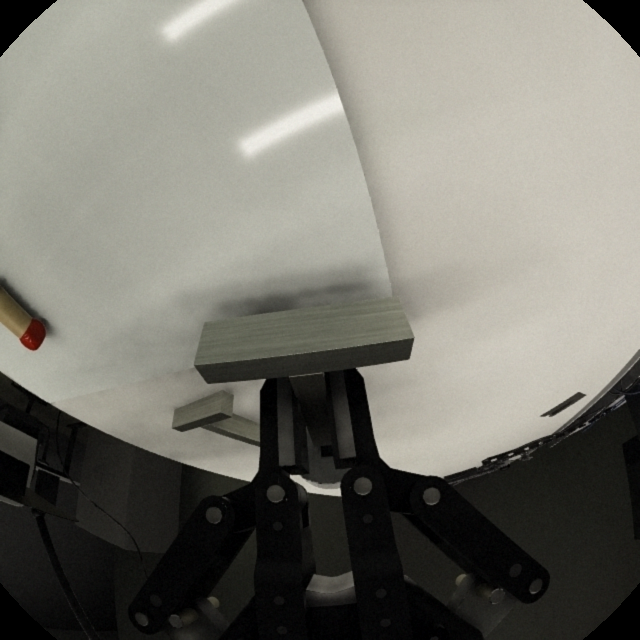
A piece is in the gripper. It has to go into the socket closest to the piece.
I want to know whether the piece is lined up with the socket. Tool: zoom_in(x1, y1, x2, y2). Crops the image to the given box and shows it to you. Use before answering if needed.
zoom_in(220, 330, 380, 490)
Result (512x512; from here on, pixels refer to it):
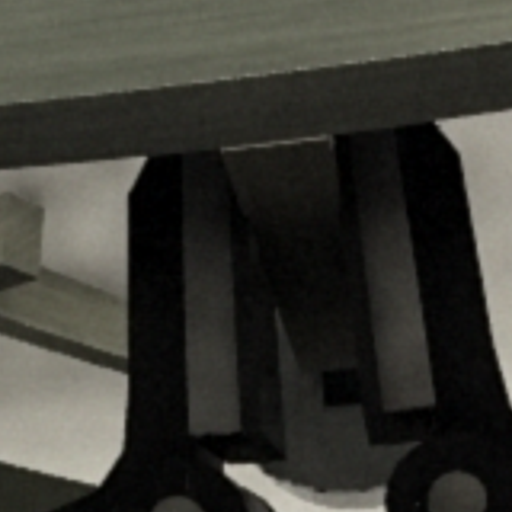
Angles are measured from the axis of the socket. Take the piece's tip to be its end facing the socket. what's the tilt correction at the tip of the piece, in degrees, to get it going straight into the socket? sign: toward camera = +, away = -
-4°
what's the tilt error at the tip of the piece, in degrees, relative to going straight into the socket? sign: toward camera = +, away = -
+4°
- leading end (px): (330, 319)
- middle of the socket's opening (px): (343, 354)
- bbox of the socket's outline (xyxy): [307, 302, 380, 408]
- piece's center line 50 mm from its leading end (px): (283, 129)
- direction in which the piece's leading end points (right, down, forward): [0.10, 0.70, 0.71]
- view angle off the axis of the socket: 16°
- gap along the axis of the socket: 22.2 mm
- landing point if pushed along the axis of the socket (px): (342, 358)
